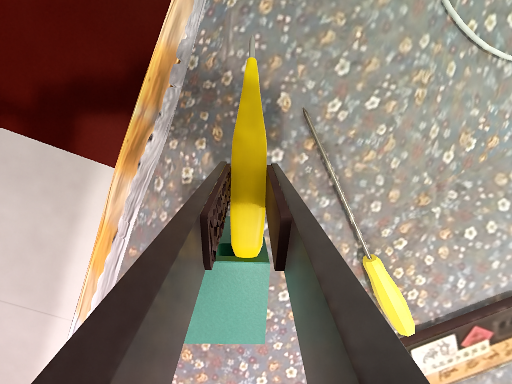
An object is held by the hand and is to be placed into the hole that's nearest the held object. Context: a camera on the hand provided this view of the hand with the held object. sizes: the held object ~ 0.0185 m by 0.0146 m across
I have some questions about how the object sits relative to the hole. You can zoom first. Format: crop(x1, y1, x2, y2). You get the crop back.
crop(140, 100, 340, 300)
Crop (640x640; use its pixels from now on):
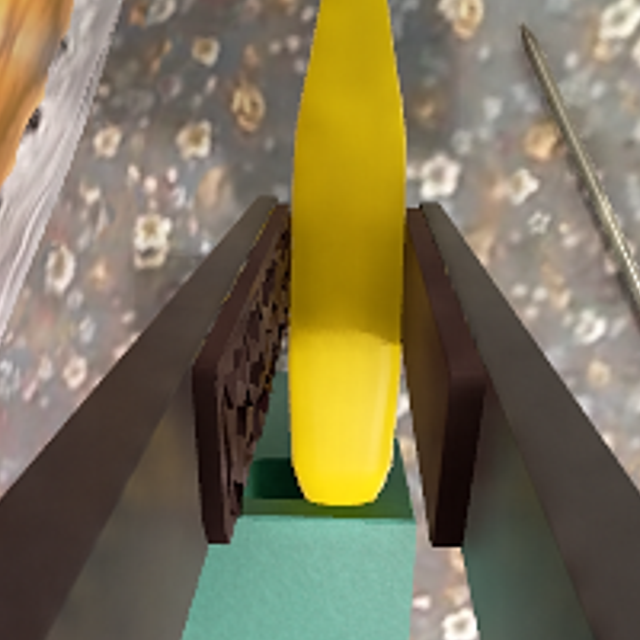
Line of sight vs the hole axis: 64°
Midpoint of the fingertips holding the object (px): (347, 258)
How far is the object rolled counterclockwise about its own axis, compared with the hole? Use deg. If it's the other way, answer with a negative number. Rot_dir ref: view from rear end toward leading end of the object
1
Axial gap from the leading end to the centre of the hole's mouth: 2.2 mm
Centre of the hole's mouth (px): (300, 477)
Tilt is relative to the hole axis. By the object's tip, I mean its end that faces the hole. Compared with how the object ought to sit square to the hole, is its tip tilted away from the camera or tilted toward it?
Toward it
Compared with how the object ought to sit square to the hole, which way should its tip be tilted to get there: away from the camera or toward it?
Away from the camera
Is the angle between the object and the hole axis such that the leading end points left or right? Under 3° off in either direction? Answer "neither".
neither
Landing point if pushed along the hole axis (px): (340, 502)
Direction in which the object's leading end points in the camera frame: [-0.03, 0.99, 0.12]
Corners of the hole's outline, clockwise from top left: (253, 457), (353, 460), (354, 501), (237, 498)
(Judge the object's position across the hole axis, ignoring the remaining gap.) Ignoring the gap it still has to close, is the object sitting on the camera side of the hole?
Yes
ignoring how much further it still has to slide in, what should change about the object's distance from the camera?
make it farther
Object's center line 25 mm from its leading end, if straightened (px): (347, 352)
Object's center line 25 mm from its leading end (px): (344, 351)
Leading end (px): (340, 490)
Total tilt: 2°
